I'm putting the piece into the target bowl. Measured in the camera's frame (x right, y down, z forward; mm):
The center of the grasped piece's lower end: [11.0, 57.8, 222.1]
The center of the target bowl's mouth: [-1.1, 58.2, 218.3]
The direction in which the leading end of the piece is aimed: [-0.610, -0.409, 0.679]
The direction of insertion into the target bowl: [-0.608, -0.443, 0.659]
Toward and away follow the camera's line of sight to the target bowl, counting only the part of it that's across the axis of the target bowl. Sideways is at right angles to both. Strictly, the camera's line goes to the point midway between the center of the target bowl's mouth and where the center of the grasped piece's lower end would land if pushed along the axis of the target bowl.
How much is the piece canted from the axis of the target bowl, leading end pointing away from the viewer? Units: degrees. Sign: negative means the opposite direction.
2
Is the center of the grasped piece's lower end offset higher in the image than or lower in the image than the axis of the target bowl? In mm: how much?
higher, 9 mm
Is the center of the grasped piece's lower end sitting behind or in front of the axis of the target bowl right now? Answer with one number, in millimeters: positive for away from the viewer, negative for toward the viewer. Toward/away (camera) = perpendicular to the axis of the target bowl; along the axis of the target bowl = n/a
7
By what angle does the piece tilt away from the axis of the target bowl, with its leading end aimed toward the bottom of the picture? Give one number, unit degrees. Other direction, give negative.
1
